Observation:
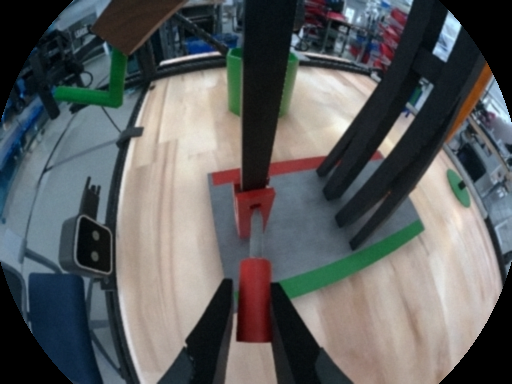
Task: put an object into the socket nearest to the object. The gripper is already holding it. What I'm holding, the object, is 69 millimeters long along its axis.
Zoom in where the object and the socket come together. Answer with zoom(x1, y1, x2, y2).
zoom(230, 160, 330, 260)
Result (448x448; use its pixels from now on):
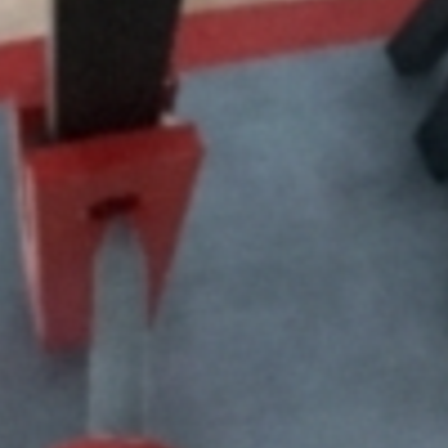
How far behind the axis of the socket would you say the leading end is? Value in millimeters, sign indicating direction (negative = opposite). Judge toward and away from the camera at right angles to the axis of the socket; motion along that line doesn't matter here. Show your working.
Leading end at (121, 220), socket at (115, 212)
Gap along the axis ≈ 3.9 mm
Pushed straight in, it lands at (114, 194)
Its miss has a component of 18.0 px toward the viewer
Scale that way ≈ 3.32 px/mm
Offset = 18.0 / 3.32 = 5.4 mm
Final answer: -5.4
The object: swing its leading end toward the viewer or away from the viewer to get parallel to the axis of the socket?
Toward
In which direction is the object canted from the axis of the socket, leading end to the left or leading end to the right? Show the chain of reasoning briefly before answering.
Leading end at (121, 220)
20 mm back along its center line: (118, 358)
If it were straight, that would be at (164, 369)
The difference has a component of 40.0 px to the left
At about 8.77 px/mm, that's 40.0 / 8.77 = 4.6 mm
Its back end leans asin(4.6 / 20) = 13° that way, so its leading end points to the right
Final answer: Right
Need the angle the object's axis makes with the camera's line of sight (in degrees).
50°
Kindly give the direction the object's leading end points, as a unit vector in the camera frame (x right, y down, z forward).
[0.02, -0.70, 0.71]
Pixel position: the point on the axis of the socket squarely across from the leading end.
(122, 238)
